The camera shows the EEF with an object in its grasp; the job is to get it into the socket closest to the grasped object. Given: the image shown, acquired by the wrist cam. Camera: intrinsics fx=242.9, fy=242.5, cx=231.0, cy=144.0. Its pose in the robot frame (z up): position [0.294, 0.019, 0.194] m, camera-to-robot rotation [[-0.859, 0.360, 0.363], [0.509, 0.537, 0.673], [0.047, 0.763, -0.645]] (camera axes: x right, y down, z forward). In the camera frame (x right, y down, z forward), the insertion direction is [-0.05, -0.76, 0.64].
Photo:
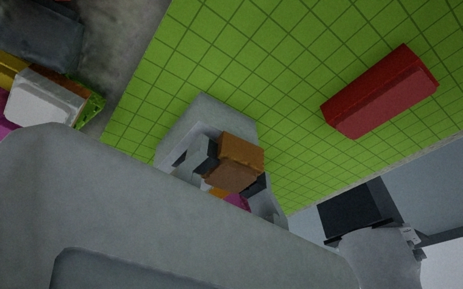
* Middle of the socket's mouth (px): (201, 162)
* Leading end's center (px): (232, 151)
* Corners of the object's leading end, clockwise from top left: (223, 130), (264, 148), (239, 169), (202, 155)
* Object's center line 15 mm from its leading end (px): (230, 169)
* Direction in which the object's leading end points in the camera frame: [0.08, -0.76, 0.65]
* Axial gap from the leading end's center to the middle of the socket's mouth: 3.9 mm
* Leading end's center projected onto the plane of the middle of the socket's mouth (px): (232, 147)

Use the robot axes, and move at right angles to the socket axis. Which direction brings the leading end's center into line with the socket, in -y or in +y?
+y

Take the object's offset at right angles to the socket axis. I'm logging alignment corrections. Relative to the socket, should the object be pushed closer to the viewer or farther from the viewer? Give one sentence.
It should be pushed farther from the viewer.

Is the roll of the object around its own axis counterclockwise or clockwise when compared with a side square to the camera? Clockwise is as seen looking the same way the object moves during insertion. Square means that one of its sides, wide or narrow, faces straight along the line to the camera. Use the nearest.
Clockwise

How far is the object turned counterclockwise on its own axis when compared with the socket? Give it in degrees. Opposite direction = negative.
7

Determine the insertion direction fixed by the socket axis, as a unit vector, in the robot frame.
[0.00, 0.00, -1.00]

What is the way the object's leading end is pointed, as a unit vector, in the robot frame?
[-0.11, 0.07, -0.99]

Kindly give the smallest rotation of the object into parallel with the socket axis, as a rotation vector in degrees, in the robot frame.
[-4, -6, 0]

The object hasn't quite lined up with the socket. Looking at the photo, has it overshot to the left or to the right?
It has overshot to the right.

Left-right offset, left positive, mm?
-23.0 mm

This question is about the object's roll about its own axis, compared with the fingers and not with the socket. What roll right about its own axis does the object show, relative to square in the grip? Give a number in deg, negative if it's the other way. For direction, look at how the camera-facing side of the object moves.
-10

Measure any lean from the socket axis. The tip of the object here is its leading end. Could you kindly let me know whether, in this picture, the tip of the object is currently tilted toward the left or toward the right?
The tip is tilted toward the right.

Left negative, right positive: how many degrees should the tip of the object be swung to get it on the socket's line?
-7°
